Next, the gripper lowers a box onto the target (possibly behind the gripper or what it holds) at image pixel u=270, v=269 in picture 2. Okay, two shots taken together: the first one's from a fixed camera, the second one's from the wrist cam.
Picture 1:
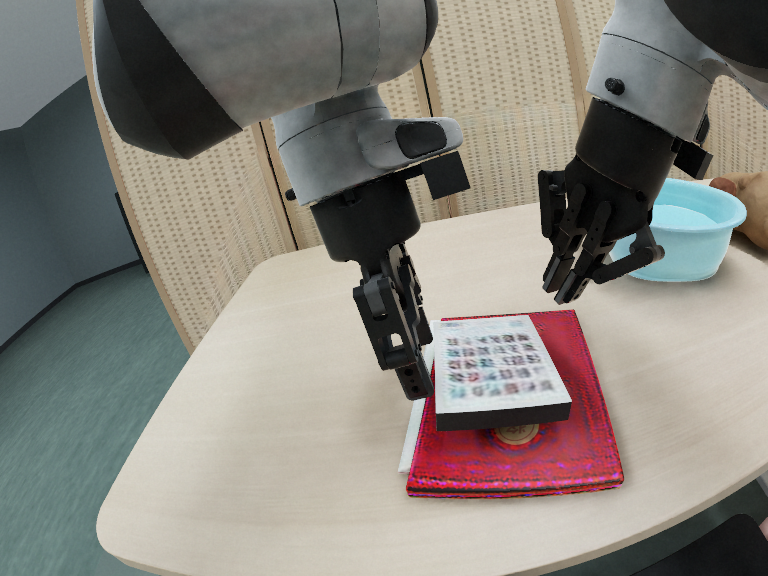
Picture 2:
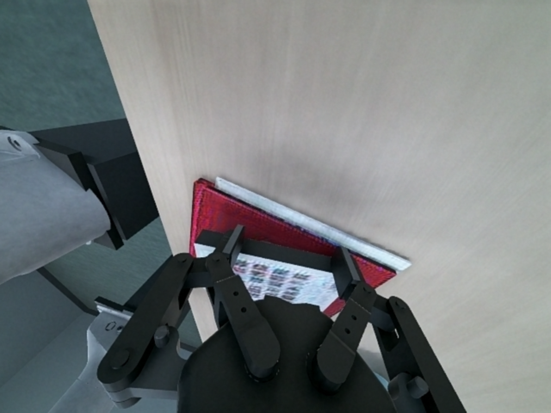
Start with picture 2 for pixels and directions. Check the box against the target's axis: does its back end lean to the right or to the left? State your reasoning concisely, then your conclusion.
Leading end at (270, 270)
10 mm back along its center line: (268, 279)
If it were straight, that would be at (267, 278)
The difference has a component of 1.3 px to the right
At about 0.93 px/mm, that's 1.3 / 0.93 = 1.4 mm
Its back end leans asin(1.4 / 10) = 8° that way, so its leading end points to the left
=> right

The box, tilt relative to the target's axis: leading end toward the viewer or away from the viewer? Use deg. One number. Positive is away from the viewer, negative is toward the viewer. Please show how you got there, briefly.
If it were straight, the box would be seen about 56° from end-on
It's seen about 62° from end-on
Its back end leans 62 - 56 = 6° away from the viewer, so its leading end points toward the viewer
=> -6

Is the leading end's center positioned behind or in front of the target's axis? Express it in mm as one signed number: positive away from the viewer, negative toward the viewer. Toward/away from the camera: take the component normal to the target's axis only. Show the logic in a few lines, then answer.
Picture 2: leading end at (270, 270), target at (270, 269)
Picture 1: leading end at (492, 371), target at (513, 380)
Let g be the gap along the axis, d the offset away from picture 2's camera, and s the offset to the right in picture 2
s ≈ 0.1 mm
In picture 2 it looks 1.9 mm out along the axis: 0.82 g + 0.57 d = 1.9
In picture 1 it looks -18.0 mm across the axis (right is positive): 0.98 d - 0.17 s = -18.0
Solving: g = 15.1 mm, d = -18.4 mm
=> -18.4

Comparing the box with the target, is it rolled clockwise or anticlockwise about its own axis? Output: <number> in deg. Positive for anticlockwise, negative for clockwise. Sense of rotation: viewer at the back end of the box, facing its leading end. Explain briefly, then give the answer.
Across its leading end, its midline runs from (206, 256) to (333, 284)
Matched to the target, that would run from (206, 251) to (329, 288)
So it's rolled about 9° anticlockwise
=> 9
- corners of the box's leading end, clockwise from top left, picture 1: (434, 336), (527, 329), (572, 419), (436, 432)
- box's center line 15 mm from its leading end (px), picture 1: (492, 356)
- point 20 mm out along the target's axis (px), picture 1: (512, 363)
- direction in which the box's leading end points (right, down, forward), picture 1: [0.11, 0.94, 0.33]
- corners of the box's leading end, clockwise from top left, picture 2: (201, 228), (354, 261), (318, 300), (209, 277)
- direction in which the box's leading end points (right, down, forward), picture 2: [0.13, -0.65, 0.75]
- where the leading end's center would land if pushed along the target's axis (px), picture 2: (273, 260)
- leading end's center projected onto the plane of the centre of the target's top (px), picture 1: (493, 384)
